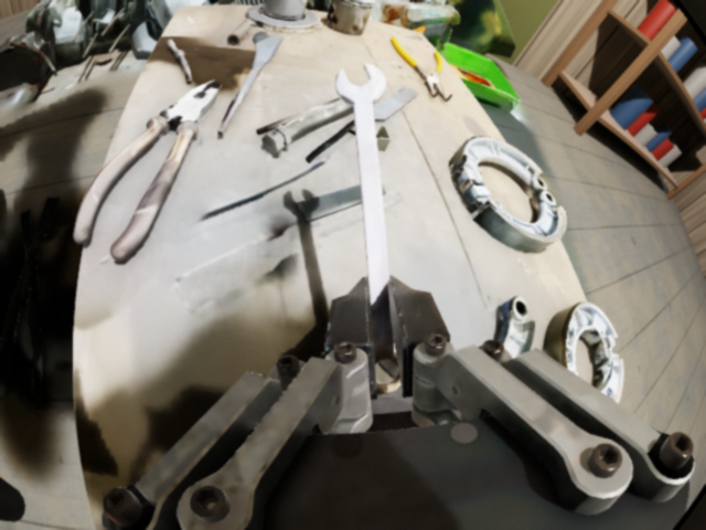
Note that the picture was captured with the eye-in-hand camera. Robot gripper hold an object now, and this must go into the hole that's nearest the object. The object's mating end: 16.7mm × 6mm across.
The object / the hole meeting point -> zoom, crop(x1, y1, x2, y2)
crop(290, 250, 490, 450)
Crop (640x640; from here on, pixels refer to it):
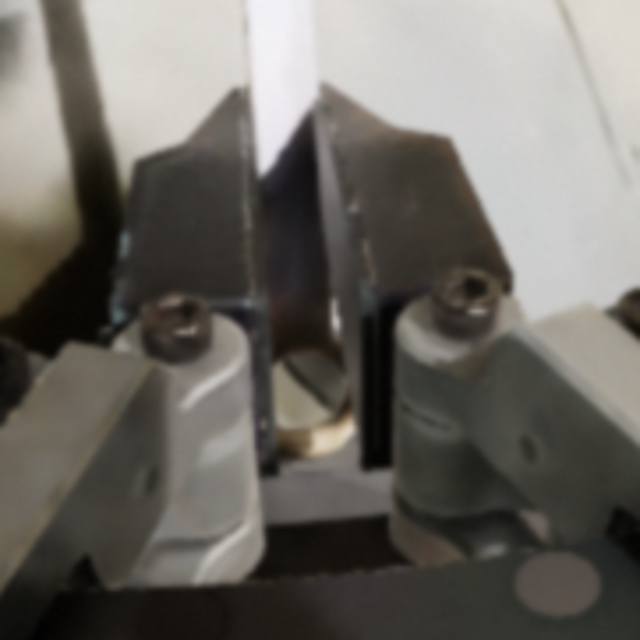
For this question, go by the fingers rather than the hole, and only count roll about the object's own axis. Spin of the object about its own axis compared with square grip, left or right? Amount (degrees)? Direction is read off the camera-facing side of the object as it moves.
Right, 3.7 degrees
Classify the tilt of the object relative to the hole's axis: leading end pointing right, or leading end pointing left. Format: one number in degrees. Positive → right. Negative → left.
-1.0
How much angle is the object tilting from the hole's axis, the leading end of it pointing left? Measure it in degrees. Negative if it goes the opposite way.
+1.0
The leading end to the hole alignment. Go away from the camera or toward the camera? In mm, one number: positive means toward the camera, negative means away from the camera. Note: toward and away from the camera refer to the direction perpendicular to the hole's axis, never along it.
+2
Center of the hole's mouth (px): (302, 459)
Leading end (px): (303, 452)
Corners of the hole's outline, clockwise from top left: (223, 454), (378, 441), (387, 464), (221, 478)
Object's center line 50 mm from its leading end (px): (280, 63)
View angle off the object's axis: 70.8 degrees
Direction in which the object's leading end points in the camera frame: [0.06, 1.00, -0.07]
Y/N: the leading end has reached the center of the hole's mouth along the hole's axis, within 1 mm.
Yes
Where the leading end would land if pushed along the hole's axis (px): (303, 455)
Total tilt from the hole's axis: 1.2 degrees
